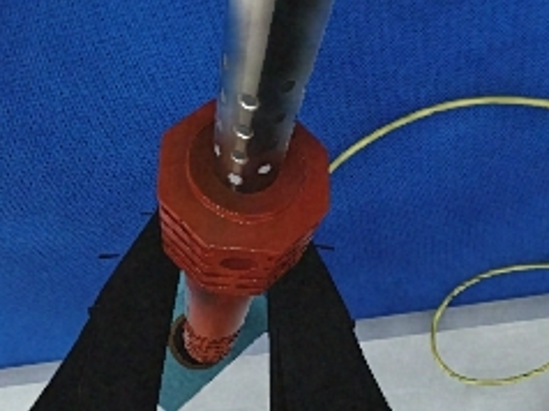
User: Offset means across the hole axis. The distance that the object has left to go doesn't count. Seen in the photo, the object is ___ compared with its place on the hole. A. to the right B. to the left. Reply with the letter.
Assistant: A
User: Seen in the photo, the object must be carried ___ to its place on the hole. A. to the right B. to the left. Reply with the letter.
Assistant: B
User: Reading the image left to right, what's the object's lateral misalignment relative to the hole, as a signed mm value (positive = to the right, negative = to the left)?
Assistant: +3 mm
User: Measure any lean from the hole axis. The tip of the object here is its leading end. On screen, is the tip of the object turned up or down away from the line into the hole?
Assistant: down
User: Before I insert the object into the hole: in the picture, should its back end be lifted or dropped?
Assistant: Dropped
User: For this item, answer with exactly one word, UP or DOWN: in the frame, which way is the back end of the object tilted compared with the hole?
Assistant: UP
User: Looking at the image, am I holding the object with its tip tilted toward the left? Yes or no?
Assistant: Yes
